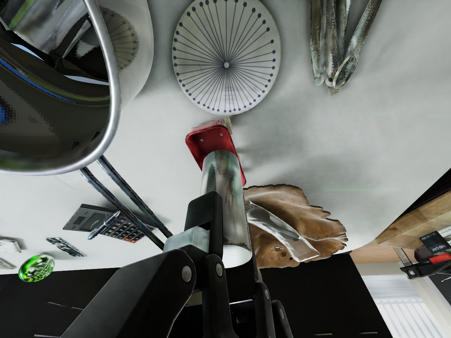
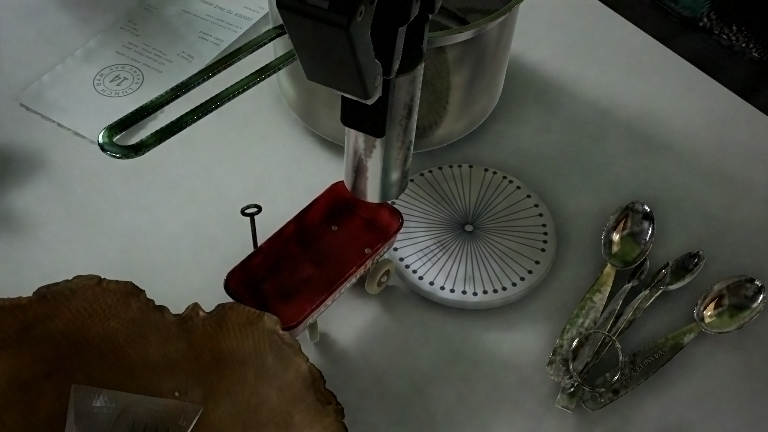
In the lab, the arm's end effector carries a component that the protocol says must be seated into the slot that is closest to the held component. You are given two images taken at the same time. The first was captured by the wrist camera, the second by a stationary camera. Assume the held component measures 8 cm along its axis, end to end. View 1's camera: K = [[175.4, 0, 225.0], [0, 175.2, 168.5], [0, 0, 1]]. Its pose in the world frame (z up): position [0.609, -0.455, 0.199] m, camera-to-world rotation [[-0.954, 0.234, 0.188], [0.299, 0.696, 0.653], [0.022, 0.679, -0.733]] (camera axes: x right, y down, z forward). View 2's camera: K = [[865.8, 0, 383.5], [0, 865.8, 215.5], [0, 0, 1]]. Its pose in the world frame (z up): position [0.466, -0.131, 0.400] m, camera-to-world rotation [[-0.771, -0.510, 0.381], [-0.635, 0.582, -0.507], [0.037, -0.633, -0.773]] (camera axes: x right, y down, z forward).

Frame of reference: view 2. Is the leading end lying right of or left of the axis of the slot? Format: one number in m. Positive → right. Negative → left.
+0.030

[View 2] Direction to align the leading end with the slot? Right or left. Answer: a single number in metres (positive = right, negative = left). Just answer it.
-0.030

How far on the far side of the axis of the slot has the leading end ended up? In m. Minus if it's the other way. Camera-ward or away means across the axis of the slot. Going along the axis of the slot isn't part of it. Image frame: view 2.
+0.015

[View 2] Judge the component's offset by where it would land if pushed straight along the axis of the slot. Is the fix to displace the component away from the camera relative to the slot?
No

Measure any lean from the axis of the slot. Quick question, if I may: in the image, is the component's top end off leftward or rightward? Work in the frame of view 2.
It is off 2° rightward.

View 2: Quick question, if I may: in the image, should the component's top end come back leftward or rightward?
It should come back 2° leftward.
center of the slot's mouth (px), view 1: x=219, y=164
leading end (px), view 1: x=221, y=164
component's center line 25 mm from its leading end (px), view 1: x=221, y=184
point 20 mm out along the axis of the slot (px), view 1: x=218, y=176
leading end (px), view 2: x=376, y=178
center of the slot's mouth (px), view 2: x=316, y=249
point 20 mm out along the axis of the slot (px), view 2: x=315, y=225
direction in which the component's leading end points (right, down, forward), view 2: [-0.07, 0.64, 0.77]
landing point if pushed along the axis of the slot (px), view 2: x=374, y=226
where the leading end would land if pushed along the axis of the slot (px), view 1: x=220, y=140

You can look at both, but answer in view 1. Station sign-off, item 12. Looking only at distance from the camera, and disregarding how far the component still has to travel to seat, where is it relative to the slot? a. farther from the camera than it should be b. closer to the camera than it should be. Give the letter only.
b
